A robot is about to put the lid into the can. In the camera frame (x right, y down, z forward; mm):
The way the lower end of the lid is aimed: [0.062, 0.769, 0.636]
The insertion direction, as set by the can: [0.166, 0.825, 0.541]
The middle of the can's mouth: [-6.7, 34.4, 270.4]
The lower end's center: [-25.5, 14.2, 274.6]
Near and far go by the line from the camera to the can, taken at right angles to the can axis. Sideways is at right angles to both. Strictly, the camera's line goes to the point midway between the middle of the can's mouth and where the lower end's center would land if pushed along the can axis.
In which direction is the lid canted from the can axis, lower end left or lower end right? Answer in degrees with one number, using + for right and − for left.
-5
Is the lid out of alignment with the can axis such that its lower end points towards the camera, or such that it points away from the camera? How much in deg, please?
7 degrees away
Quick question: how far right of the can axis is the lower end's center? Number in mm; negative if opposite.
-13
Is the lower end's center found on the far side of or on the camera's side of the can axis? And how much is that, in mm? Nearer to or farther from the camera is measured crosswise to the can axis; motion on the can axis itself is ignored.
18 mm to the far side
